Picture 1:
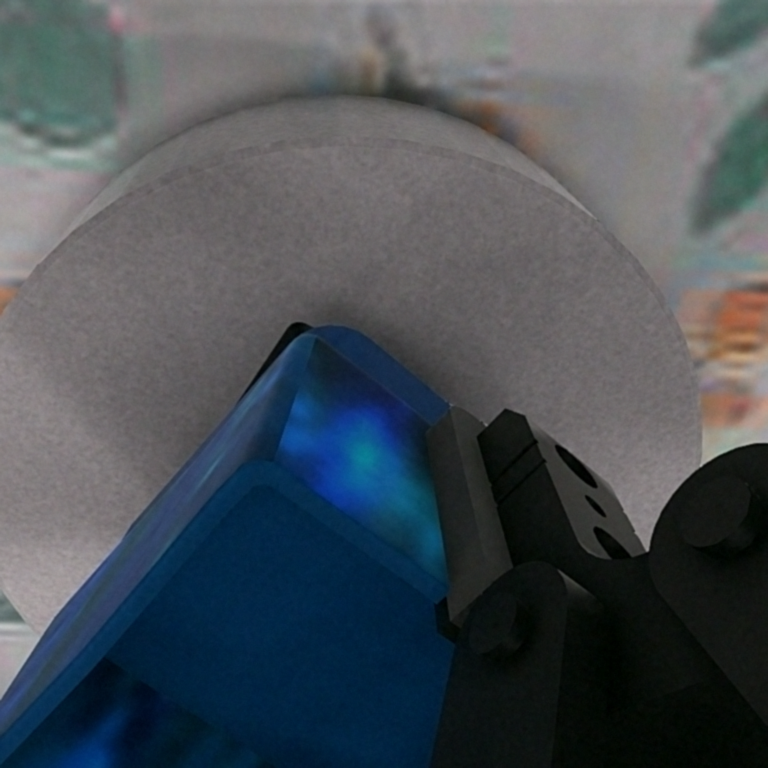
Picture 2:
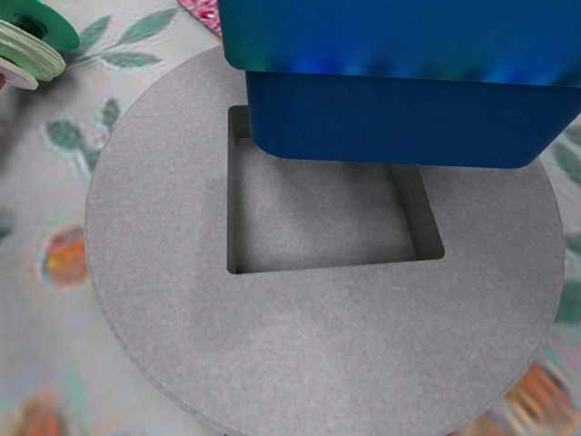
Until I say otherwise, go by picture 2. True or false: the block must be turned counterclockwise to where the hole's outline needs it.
True

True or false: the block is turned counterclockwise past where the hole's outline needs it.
False

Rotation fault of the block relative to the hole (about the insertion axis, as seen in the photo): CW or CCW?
CW

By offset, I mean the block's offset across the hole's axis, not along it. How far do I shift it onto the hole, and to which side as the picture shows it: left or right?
7 mm to the left

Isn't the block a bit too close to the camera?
No

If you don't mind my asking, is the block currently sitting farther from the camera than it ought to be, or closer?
farther

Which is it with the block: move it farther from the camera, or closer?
Move it closer to the camera, 11 mm.

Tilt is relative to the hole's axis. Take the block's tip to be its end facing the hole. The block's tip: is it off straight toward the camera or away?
Toward, by 9.4°.

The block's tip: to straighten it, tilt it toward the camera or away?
Away, by 9.4°.
